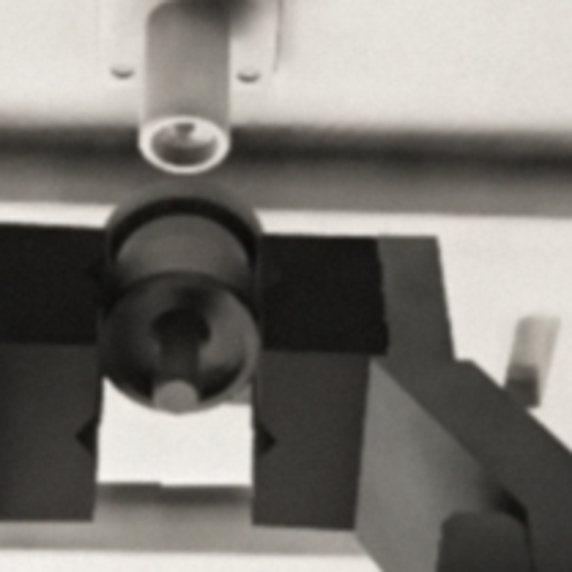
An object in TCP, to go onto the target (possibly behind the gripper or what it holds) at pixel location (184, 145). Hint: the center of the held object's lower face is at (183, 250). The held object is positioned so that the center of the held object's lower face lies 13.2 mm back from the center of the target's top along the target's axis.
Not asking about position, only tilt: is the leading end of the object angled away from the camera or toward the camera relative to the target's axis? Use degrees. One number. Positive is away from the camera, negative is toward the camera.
22
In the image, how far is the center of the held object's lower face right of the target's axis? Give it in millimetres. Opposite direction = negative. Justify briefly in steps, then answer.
Leading end at (183, 250), target at (184, 145)
Gap along the axis ≈ 13.2 mm
Pushed straight on, it lands at (186, 134)
Its miss has a component of 1.8 px right
Scale that way ≈ 10.99 px/mm
Offset = 1.8 / 10.99 = 0.2 mm
=> 0.2
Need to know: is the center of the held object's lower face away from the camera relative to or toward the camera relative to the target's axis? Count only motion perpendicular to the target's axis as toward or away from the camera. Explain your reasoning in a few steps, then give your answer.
Leading end at (183, 250), target at (184, 145)
Gap along the axis ≈ 13.2 mm
Pushed straight on, it lands at (186, 134)
Its miss has a component of 11.0 px toward the camera
Scale that way ≈ 7.25 px/mm
Offset = 11.0 / 7.25 = 1.5 mm
=> Toward
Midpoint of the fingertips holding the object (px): (182, 281)
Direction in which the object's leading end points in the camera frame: [-0.02, -0.35, 0.94]
